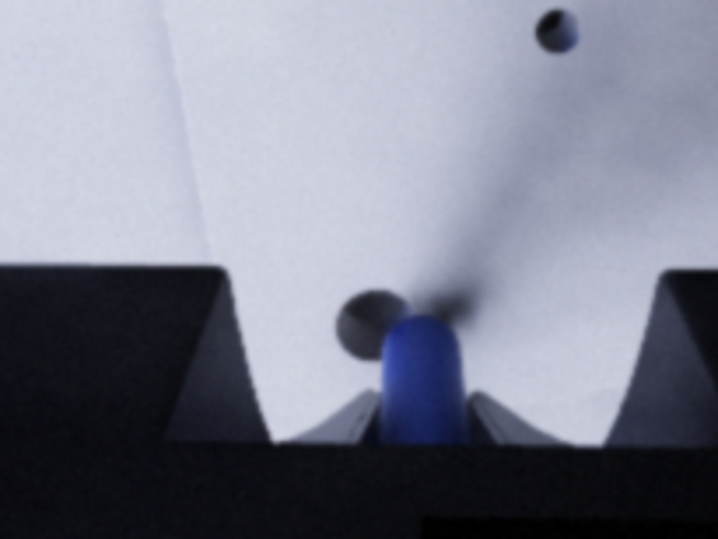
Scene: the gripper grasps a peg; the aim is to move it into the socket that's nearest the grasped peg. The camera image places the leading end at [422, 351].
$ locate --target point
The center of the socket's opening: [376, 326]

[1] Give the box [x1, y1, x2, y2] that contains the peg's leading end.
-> [383, 313, 460, 389]

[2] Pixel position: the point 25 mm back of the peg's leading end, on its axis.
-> [423, 424]

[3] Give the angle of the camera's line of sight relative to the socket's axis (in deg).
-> 35°

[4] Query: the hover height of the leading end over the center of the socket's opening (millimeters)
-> 6.4 mm

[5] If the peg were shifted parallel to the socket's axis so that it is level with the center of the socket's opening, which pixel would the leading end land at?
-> [419, 331]

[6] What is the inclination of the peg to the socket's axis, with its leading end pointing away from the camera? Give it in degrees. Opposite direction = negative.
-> +10

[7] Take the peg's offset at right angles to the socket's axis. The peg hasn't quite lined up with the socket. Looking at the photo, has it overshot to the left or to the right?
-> It has overshot to the right.

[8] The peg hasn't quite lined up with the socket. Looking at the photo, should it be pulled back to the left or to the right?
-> It should be pulled back to the left.

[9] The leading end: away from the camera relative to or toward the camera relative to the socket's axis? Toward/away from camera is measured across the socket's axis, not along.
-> away

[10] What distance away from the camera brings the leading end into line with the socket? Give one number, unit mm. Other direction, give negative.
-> -2.6
